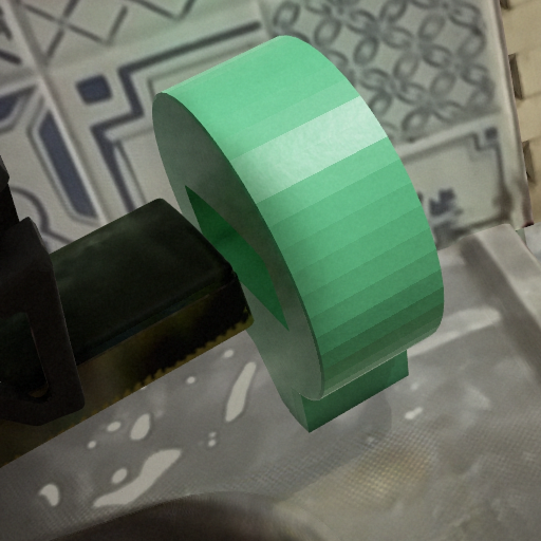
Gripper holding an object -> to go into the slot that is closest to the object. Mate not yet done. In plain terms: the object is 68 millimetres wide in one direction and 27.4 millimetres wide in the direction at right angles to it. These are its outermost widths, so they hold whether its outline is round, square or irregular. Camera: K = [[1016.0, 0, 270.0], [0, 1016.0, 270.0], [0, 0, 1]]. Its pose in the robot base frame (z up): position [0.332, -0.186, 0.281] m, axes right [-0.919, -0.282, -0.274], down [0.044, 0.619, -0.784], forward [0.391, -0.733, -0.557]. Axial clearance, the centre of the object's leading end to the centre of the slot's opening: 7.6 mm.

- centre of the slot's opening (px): (232, 250)
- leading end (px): (206, 252)
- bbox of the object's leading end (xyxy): [161, 190, 256, 321]
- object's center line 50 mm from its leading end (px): (83, 318)
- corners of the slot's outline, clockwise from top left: (180, 177), (263, 255), (290, 332), (207, 246)
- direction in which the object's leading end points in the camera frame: [0.85, -0.47, 0.24]
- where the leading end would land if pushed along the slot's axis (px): (224, 243)
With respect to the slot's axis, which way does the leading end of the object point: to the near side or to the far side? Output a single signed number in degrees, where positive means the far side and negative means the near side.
0.7
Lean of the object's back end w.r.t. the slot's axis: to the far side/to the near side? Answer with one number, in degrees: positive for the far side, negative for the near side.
-0.7
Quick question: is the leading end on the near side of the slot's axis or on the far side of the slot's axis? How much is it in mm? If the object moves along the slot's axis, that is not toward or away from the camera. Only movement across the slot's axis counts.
far side, 5 mm
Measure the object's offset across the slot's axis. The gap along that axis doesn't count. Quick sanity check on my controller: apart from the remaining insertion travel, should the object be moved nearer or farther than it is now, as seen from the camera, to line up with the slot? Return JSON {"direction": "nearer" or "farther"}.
{"direction": "nearer"}
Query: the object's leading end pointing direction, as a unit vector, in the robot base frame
[-0.71, -0.70, 0.00]
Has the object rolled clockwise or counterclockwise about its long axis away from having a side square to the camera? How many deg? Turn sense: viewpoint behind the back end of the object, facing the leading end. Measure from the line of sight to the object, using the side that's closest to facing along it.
clockwise, 32.4°
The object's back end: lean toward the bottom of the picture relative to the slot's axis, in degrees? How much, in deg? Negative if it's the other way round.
0.7
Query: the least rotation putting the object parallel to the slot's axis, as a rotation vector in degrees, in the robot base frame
[0, 0, -1]
